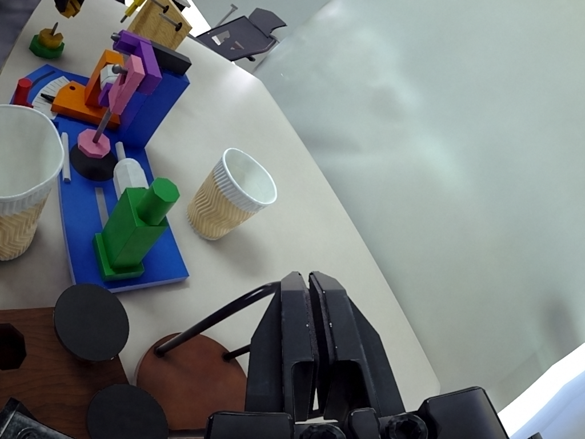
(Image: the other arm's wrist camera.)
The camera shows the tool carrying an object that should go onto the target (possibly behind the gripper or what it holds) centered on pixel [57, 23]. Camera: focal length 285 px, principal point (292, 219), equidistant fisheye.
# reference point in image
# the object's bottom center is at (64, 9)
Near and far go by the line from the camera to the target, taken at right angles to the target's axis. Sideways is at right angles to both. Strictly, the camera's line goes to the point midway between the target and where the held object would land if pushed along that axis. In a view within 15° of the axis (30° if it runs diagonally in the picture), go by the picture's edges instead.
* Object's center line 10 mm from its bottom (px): (69, 3)
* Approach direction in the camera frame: [-0.71, 0.56, 0.43]
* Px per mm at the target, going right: 0.6
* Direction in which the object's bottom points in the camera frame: [-0.90, 0.40, 0.19]
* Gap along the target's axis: 23.5 mm
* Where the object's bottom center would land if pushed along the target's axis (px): (57, 24)
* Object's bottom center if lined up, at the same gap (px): (64, 7)
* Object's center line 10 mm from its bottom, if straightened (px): (68, 2)
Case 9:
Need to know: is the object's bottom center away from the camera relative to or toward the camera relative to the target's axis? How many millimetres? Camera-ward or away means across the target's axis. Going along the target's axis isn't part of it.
Hard to tell from this view: probably between 8.0 mm toward and 7.0 mm away. A closer look or another angle would help.
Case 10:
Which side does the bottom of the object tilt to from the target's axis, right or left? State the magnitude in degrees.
18 deg left
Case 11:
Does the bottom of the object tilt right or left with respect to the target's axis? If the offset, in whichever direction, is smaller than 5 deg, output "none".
Left
